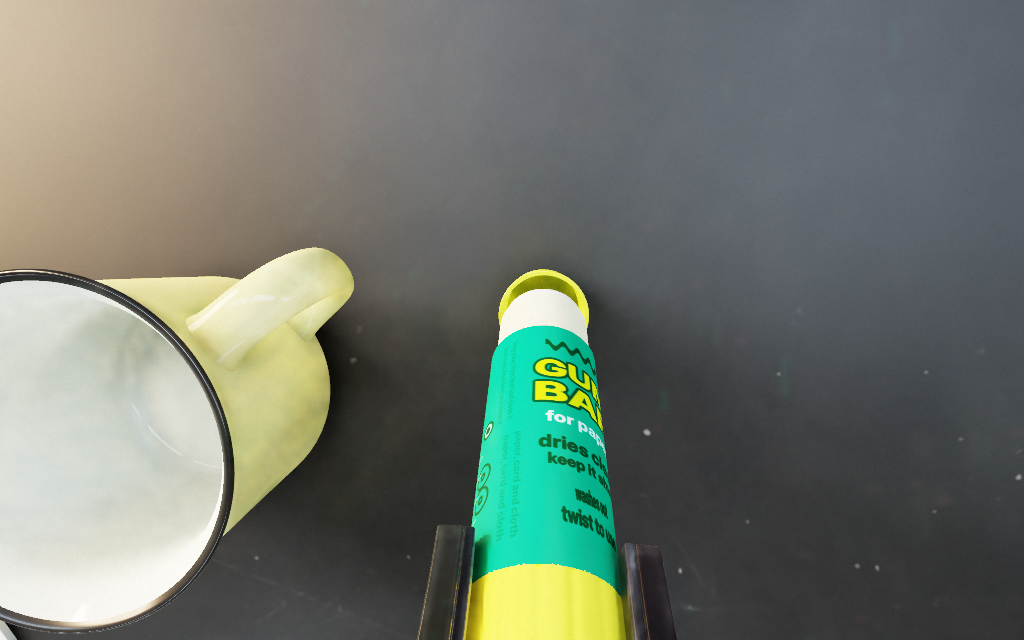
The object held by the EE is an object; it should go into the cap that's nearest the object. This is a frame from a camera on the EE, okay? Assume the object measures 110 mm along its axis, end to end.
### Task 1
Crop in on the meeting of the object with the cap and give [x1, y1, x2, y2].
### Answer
[170, 100, 690, 620]
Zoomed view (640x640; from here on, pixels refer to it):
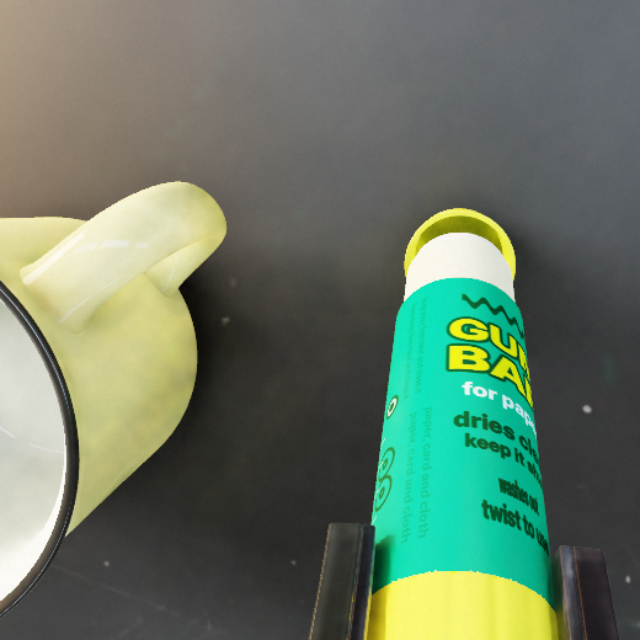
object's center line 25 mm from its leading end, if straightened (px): [460, 284]
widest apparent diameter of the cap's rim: 100 px
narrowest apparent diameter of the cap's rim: 98 px
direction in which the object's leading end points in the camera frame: [0.05, -0.57, 0.82]
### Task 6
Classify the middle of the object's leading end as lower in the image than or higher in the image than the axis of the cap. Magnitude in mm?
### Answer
0.5 mm lower
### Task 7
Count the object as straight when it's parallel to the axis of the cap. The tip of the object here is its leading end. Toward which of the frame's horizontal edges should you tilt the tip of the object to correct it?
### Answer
Toward the bottom edge
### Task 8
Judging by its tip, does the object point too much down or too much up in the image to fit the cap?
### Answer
up
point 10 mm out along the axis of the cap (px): [460, 269]
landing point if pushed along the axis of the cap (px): [459, 267]
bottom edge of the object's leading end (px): [459, 309]
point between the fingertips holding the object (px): [458, 569]
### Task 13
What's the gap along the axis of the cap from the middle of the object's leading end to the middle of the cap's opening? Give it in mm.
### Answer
Unclear when looking along the axis: roughly 2 to 22 mm. A look from the side would settle it.
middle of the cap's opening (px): [459, 265]
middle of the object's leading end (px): [459, 271]
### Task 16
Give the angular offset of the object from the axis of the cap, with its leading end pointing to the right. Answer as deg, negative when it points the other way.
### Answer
+0.3
